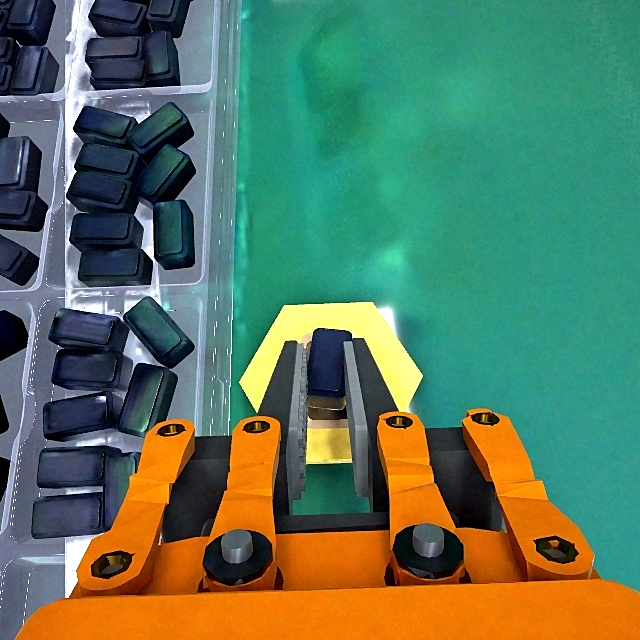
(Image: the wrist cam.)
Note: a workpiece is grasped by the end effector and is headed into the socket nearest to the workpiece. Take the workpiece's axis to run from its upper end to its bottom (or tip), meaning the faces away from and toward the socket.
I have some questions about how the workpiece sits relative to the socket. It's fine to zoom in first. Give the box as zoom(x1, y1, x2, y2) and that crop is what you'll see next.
zoom(280, 330, 410, 460)
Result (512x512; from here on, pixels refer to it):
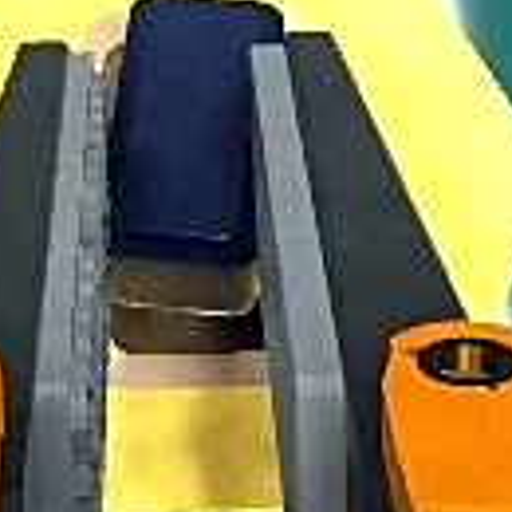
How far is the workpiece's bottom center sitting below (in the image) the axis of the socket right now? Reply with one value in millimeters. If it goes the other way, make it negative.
-0.1
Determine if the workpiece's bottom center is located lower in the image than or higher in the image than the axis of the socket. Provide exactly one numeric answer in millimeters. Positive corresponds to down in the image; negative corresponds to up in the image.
-0.1
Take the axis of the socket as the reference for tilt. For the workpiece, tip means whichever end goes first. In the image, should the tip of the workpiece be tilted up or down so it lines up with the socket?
up
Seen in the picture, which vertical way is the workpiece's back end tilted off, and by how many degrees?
Up, 14°
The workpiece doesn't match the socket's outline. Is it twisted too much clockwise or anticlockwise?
clockwise
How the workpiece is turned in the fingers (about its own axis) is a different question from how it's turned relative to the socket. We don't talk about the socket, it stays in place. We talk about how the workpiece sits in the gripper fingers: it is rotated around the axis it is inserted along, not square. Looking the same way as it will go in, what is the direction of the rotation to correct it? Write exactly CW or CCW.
CCW
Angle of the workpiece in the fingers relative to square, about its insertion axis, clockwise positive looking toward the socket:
+9°
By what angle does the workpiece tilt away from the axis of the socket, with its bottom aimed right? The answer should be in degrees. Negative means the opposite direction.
0
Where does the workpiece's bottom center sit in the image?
[194, 178]
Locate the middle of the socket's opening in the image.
[199, 191]
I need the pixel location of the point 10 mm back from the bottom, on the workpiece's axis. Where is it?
[192, 129]
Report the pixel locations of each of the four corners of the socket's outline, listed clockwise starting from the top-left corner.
[101, 40], [286, 33], [301, 350], [108, 356]
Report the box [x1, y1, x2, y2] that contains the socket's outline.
[101, 33, 301, 356]
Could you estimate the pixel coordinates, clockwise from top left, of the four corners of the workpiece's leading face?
[138, 45], [286, 60], [255, 321], [96, 303]
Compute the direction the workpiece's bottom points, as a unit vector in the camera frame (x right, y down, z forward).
[0.04, 0.52, 0.85]
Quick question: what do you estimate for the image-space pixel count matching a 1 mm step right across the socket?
10.4
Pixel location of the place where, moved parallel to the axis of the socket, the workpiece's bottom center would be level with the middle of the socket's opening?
[195, 190]
